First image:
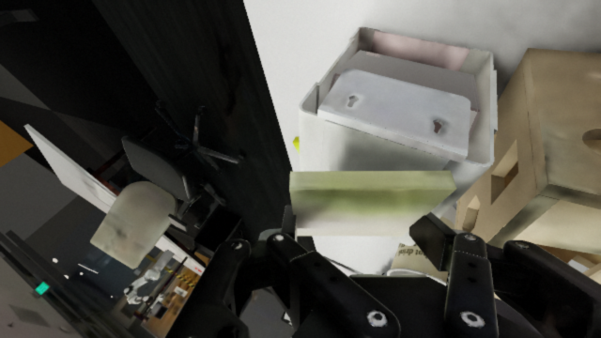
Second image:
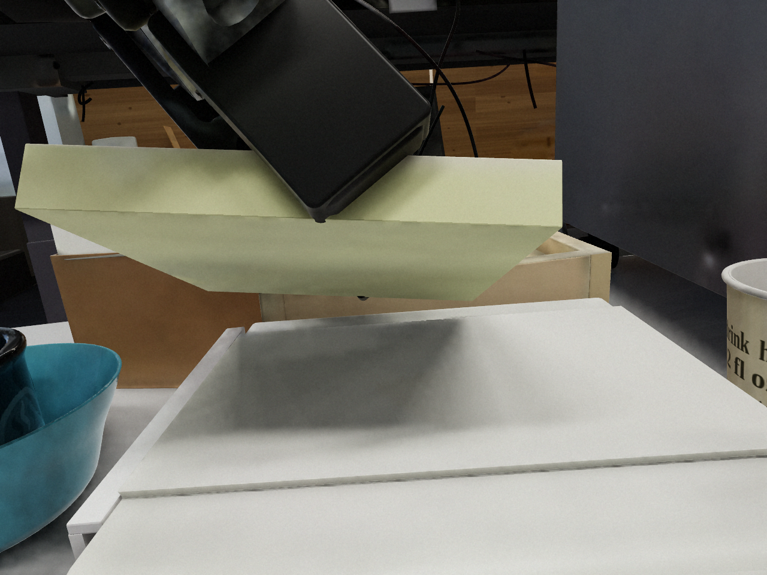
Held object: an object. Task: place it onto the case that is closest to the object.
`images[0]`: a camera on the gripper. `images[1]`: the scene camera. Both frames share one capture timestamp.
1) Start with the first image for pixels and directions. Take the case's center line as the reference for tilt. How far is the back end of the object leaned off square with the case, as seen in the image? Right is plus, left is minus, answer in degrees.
25°
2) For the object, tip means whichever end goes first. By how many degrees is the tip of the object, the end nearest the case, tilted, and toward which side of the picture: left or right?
25° to the left
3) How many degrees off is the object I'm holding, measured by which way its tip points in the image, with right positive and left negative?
-25°
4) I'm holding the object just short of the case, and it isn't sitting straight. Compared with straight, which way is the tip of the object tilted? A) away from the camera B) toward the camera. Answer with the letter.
B
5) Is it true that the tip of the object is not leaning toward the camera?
No
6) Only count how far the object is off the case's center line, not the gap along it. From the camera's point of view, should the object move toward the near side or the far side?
Toward the far side.
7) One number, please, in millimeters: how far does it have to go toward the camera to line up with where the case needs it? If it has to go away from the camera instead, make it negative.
-21.9 mm
